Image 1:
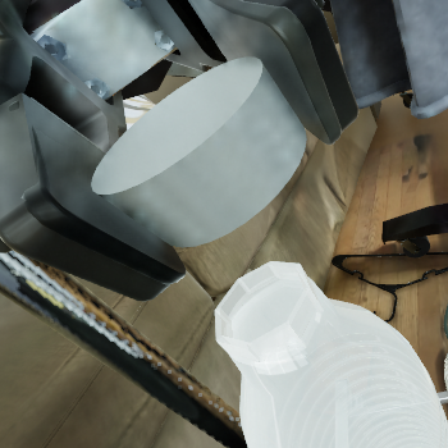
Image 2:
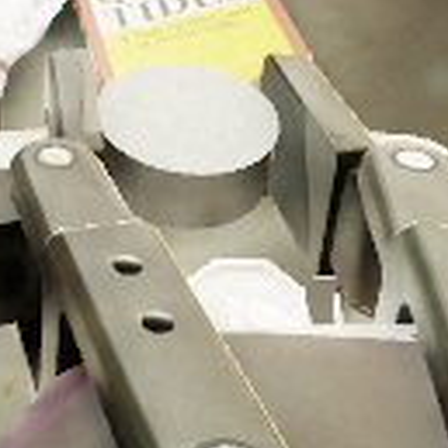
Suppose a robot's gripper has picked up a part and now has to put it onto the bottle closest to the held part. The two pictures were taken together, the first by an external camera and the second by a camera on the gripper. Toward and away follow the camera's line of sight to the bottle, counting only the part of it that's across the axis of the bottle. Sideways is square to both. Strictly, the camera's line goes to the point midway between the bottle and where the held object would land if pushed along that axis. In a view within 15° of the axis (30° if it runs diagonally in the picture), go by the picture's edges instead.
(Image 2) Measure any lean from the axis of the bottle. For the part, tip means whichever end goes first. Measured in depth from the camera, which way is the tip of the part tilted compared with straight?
Toward the camera
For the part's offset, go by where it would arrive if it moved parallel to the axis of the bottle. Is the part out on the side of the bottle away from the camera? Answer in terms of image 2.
Yes
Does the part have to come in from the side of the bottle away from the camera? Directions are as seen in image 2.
Yes
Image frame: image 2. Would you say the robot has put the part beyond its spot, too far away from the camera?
Yes
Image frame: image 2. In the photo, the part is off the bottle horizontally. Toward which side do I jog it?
The right side
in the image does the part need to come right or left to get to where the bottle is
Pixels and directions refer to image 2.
right
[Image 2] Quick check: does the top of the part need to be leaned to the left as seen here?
Yes.
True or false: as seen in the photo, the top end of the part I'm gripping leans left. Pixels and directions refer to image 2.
False
